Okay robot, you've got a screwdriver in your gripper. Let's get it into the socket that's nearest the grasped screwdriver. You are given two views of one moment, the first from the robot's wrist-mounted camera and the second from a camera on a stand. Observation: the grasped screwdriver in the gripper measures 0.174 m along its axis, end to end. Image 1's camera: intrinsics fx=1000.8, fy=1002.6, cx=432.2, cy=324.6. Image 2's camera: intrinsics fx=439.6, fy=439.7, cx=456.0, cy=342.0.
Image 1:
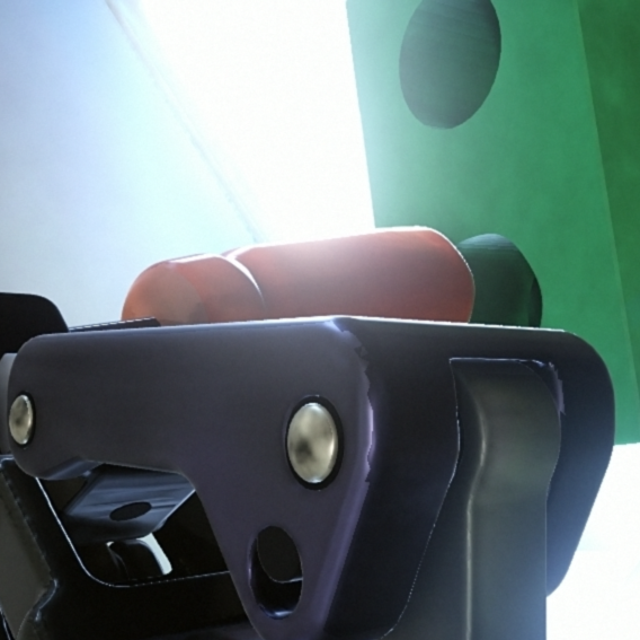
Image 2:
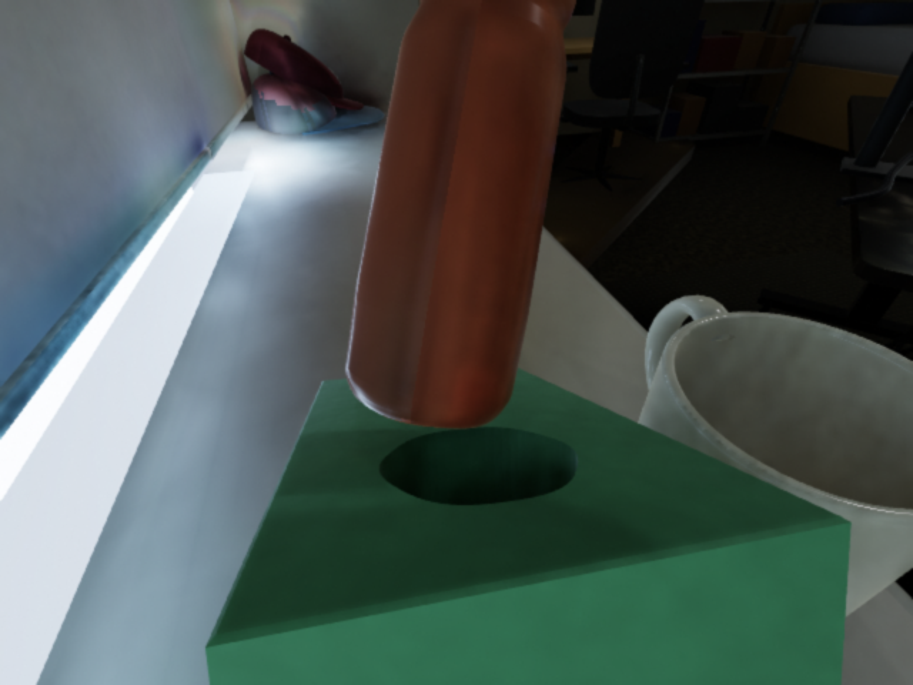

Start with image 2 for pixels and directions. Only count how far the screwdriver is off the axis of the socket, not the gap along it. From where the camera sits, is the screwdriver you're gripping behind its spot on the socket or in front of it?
Behind

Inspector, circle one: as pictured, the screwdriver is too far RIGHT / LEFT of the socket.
Left

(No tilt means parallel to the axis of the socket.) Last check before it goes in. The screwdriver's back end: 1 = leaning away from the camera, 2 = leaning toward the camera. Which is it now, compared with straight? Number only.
2

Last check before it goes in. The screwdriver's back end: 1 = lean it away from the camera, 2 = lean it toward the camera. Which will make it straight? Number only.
1

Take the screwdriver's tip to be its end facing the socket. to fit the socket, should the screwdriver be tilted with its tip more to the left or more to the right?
right
